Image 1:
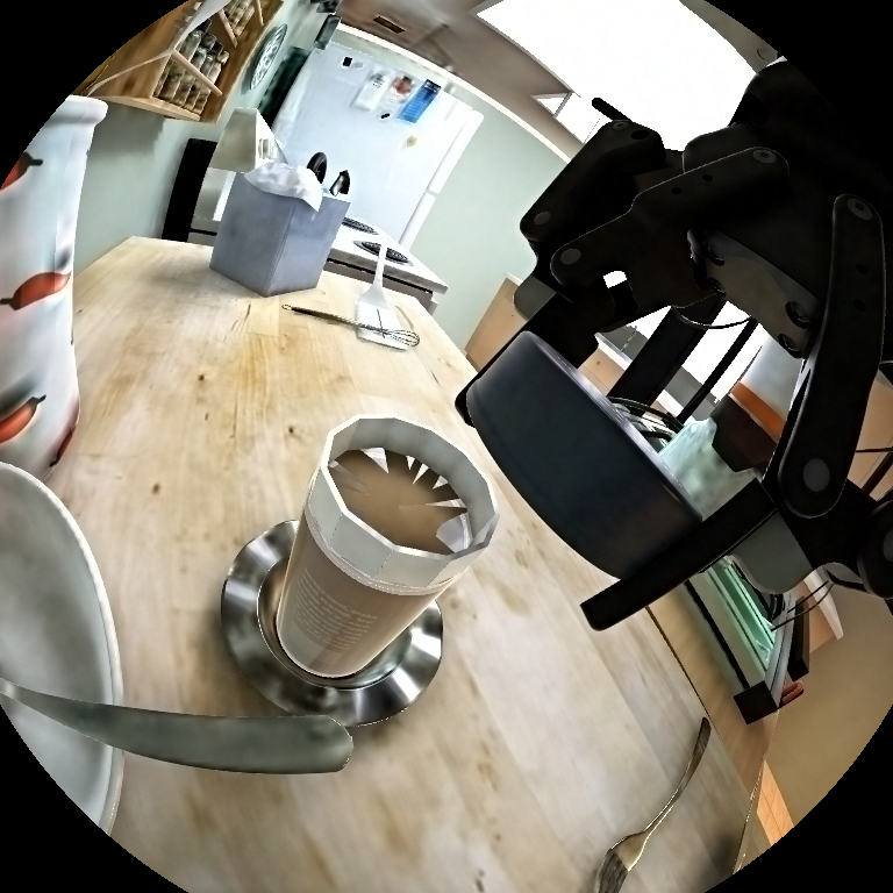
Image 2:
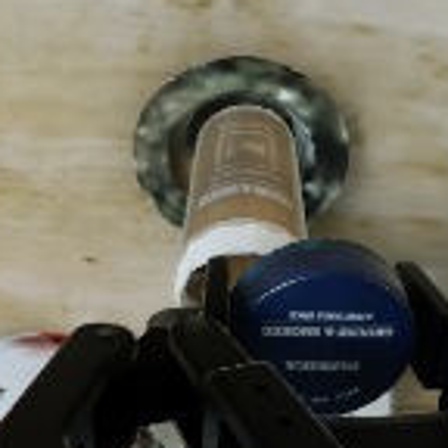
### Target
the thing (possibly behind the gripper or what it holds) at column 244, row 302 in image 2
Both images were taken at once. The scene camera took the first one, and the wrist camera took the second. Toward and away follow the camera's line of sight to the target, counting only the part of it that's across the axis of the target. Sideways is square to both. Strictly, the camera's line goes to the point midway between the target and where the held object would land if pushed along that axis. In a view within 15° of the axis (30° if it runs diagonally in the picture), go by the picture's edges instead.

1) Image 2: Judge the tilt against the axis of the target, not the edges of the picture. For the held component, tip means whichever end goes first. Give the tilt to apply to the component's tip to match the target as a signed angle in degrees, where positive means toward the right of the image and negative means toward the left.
+3°
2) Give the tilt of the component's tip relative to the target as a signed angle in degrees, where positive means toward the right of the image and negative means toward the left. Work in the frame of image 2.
-3°
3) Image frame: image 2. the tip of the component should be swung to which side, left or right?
right
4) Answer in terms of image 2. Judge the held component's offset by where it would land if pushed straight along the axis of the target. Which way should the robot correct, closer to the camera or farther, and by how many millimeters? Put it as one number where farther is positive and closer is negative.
+14 mm
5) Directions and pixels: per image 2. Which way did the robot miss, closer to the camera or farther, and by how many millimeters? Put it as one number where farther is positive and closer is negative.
-14 mm
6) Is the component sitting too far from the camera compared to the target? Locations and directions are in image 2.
No
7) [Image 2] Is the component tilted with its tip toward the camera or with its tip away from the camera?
It's tilted 10° with its tip away from the camera.
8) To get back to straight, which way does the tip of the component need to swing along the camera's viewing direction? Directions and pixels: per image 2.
Toward the camera
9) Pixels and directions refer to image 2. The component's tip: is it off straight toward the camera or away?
Away, by 10°.
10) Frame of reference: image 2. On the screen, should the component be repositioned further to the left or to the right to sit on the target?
It should be repositioned further to the left.
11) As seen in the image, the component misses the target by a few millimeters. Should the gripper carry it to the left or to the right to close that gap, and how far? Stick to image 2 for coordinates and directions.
To the left, 22 mm
